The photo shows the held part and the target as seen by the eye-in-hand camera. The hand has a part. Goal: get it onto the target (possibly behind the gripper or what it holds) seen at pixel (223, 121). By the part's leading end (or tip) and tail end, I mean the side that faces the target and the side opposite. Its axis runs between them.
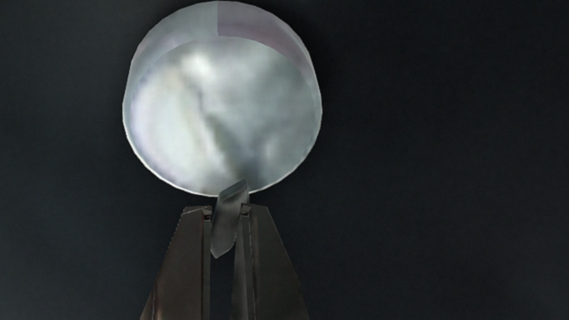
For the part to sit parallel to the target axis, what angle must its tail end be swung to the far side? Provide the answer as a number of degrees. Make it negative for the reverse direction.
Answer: -4
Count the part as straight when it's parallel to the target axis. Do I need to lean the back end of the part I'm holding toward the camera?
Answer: Yes.
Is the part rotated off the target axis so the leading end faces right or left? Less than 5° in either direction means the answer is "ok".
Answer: ok
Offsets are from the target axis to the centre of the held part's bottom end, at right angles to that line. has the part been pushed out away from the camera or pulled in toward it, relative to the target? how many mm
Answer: pushed out away from the camera, 17 mm
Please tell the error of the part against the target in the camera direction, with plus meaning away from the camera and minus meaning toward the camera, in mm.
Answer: +17 mm
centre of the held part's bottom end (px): (228, 215)
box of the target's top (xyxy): [124, 30, 319, 199]
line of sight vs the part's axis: 42°
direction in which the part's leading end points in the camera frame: [-0.06, -0.59, 0.81]
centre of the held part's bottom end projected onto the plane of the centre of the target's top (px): (227, 196)
